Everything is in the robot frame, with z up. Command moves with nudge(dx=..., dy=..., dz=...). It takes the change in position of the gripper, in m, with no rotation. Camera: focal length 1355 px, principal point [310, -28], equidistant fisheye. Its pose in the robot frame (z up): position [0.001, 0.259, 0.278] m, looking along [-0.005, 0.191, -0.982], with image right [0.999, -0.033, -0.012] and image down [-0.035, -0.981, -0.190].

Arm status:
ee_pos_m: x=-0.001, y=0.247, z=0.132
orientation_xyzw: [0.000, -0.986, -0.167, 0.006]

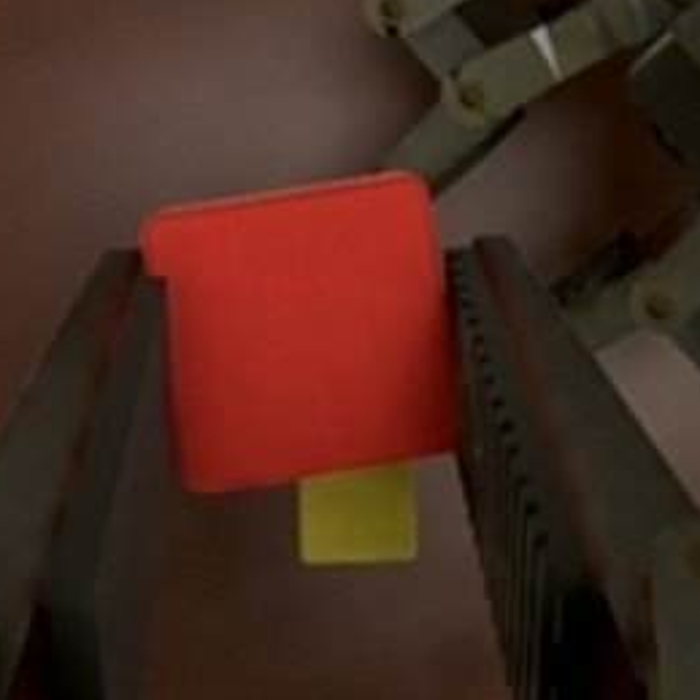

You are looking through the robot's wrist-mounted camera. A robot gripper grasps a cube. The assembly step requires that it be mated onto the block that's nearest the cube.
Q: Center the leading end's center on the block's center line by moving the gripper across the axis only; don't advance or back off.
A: nudge(dx=0.005, dy=-0.015, dz=0.000)

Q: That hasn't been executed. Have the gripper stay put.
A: nudge(dx=0.000, dy=0.000, dz=0.000)
